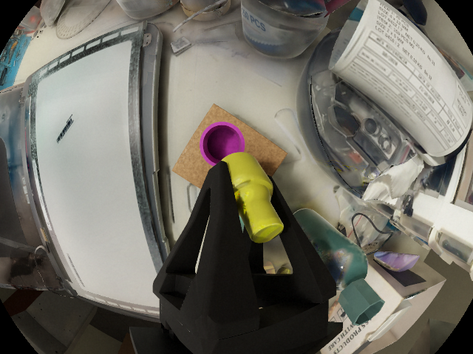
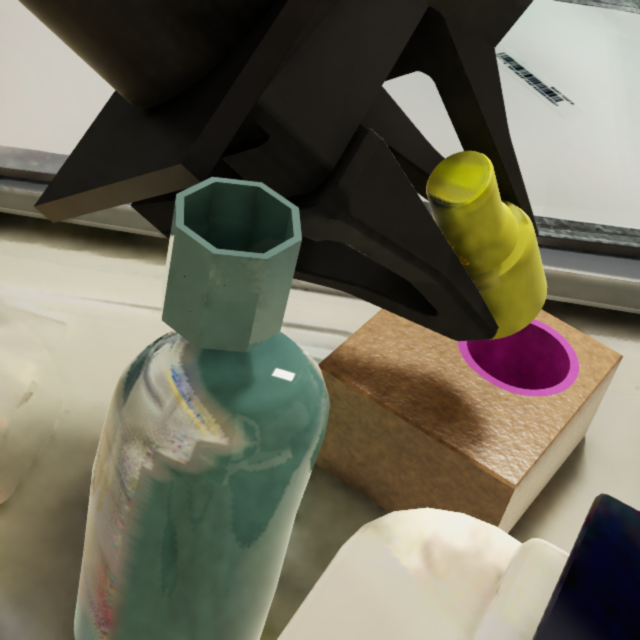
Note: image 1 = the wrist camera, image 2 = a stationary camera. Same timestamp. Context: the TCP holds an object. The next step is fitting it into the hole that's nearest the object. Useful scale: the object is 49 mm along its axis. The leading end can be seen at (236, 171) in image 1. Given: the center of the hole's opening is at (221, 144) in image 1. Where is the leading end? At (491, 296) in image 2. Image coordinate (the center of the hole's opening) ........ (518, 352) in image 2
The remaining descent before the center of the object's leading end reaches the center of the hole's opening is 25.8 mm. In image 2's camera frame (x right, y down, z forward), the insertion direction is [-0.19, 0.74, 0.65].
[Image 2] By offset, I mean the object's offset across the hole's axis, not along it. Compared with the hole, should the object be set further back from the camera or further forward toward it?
Further back
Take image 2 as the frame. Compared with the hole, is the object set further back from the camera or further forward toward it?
Further forward
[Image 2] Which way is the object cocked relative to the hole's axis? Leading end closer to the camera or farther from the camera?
farther
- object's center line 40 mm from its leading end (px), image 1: (260, 220)
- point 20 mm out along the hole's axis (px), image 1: (220, 145)
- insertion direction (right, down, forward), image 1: [-0.05, -0.19, 0.98]
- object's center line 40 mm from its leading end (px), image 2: (464, 200)
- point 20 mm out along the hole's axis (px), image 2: (540, 298)
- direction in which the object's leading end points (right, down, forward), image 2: [0.26, 0.55, 0.80]
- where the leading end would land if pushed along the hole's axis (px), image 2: (465, 366)
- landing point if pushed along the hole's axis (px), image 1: (234, 166)
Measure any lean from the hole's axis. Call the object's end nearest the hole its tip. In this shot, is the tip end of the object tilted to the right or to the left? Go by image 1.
It's tilted to the left.
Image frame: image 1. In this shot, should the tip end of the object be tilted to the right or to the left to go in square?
It should be tilted to the right.
